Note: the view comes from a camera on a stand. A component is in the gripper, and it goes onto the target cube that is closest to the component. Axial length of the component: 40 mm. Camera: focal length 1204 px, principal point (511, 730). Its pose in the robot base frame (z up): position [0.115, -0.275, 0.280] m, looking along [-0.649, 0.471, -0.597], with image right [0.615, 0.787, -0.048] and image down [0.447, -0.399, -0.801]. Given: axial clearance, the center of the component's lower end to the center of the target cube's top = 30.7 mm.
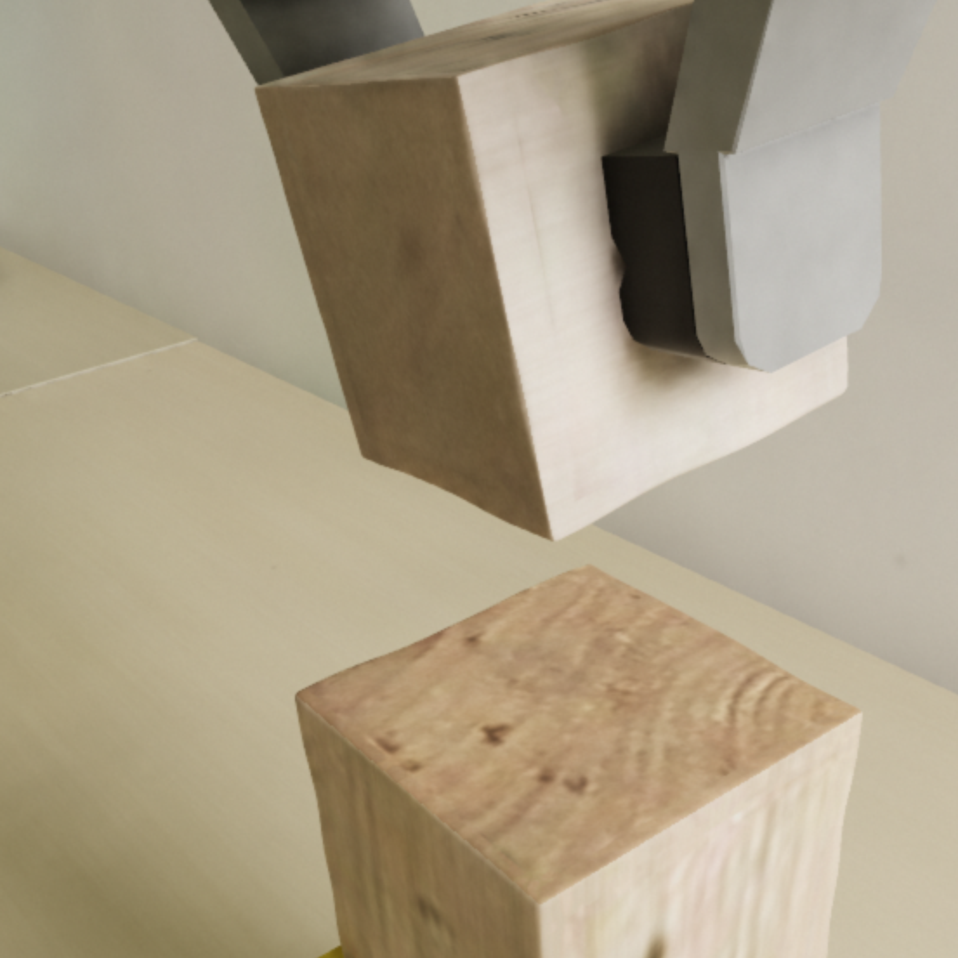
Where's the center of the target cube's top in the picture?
(570, 699)

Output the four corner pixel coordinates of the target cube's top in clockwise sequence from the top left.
(288, 691), (590, 558), (869, 708), (539, 907)

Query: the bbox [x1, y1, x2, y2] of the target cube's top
[288, 558, 869, 907]

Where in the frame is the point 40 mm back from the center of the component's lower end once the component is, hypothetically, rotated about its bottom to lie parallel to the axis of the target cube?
(590, 18)

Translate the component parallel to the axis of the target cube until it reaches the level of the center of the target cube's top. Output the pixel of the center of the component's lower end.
(595, 656)

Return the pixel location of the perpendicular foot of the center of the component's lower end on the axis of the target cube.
(564, 464)

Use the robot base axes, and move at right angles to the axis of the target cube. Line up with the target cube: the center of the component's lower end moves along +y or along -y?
-y

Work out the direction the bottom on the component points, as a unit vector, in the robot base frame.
[0.12, 0.10, -0.99]

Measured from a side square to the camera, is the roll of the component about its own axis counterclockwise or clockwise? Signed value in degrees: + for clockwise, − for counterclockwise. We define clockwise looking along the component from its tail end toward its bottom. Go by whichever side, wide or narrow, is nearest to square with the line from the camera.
-34

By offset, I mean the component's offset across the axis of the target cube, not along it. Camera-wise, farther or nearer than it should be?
Farther

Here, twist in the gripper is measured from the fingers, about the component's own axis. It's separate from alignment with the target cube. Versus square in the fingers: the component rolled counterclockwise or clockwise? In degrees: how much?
clockwise, 3°

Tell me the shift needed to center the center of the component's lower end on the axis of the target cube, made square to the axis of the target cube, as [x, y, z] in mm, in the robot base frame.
[5.2, -8.6, 0.0]

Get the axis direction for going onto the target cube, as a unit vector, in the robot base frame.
[0.00, 0.00, -1.00]

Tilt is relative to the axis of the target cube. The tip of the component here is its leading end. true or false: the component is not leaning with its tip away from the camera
true

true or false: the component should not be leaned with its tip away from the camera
false

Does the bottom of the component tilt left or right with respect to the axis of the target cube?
right

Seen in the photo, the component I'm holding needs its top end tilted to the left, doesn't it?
No

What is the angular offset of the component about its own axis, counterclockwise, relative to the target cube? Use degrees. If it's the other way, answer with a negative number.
-4

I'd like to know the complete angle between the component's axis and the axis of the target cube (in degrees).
9°
